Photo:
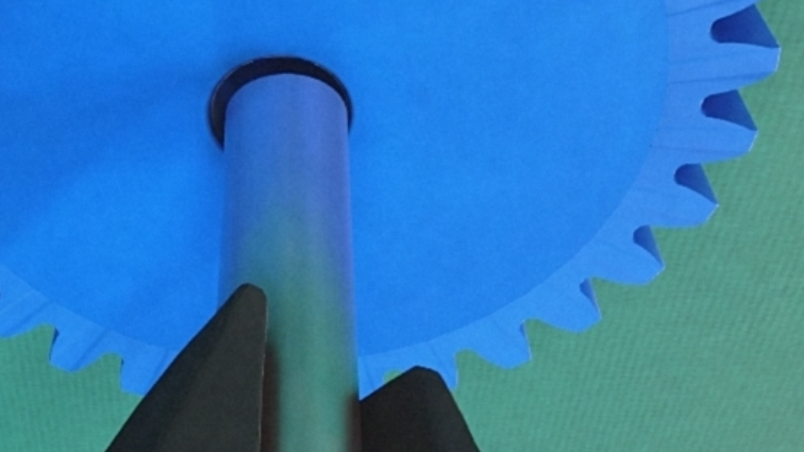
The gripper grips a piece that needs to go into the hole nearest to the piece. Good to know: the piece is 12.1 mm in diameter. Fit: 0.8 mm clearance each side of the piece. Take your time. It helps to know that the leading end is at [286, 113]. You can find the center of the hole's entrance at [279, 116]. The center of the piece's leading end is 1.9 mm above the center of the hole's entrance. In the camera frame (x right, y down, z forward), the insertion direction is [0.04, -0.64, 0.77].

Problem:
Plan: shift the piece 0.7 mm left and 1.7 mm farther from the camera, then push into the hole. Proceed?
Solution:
Not yet. Swing the piece's tail end 9° closer to the camera, pivoting on its leading end. Then make that move, and push it straight in.
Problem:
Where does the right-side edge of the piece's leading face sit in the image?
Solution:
[346, 113]
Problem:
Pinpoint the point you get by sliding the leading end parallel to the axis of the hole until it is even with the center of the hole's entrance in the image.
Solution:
[285, 102]
